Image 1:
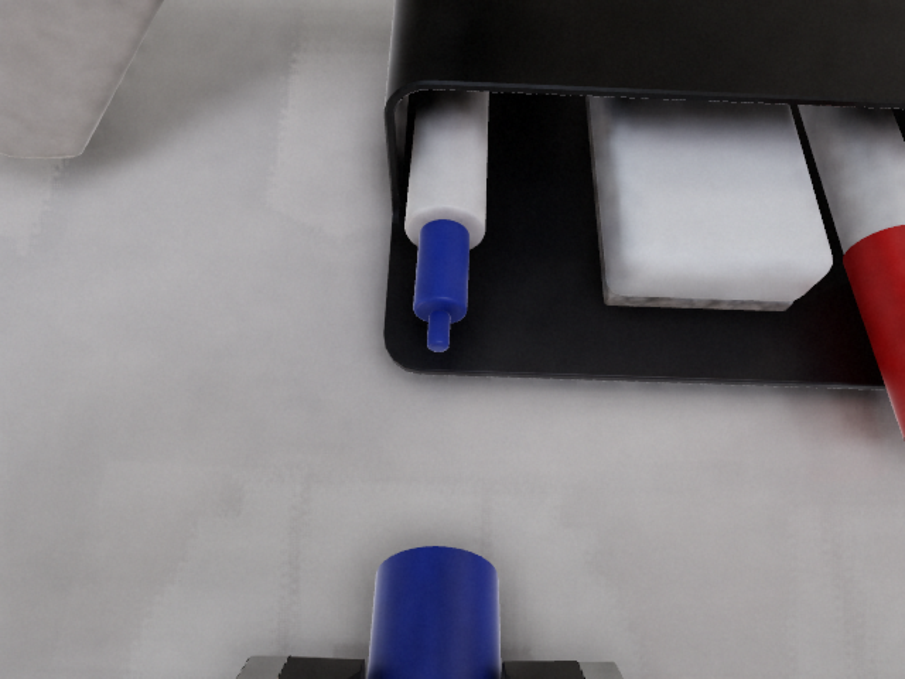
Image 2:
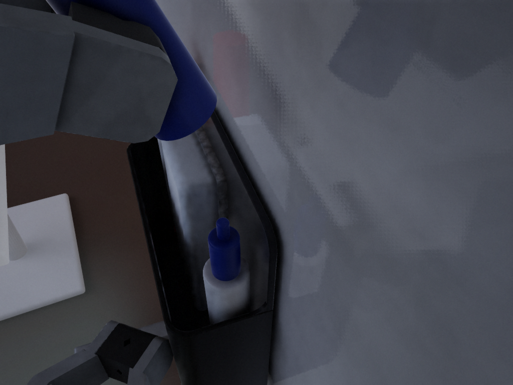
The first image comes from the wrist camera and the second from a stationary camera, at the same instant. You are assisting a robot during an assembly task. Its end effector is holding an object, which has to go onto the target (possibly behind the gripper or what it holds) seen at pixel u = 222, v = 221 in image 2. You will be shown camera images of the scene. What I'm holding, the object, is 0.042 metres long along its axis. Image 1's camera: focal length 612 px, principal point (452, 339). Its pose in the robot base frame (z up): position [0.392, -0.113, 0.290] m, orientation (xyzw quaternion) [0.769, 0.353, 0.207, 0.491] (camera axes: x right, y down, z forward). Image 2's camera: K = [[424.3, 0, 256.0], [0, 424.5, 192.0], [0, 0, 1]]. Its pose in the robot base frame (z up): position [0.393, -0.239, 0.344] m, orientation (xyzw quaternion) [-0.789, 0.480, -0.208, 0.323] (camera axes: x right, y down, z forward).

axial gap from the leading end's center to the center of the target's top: 43.1 mm
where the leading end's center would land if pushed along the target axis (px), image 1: (446, 330)
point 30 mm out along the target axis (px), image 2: (218, 149)
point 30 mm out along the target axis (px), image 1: (431, 503)
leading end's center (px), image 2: (183, 111)
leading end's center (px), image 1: (437, 579)
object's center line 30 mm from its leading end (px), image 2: (107, 7)

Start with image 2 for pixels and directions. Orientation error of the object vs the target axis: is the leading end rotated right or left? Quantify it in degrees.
right, 24°

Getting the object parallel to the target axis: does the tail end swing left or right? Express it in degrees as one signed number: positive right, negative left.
24
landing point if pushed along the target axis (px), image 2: (196, 224)
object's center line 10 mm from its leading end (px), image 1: (435, 646)

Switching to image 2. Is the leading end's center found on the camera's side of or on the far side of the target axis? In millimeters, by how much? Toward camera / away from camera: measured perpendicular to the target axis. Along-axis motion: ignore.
camera's side, 0.1 mm

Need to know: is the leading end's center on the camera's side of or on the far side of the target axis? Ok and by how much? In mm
camera's side, 0.1 mm

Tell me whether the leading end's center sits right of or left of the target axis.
left

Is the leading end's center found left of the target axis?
yes

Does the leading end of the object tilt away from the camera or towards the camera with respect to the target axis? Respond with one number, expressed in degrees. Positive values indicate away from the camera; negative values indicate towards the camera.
5
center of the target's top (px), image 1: (437, 348)

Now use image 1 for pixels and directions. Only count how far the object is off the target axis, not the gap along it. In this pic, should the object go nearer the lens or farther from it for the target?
Farther

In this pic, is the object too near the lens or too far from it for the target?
Too near
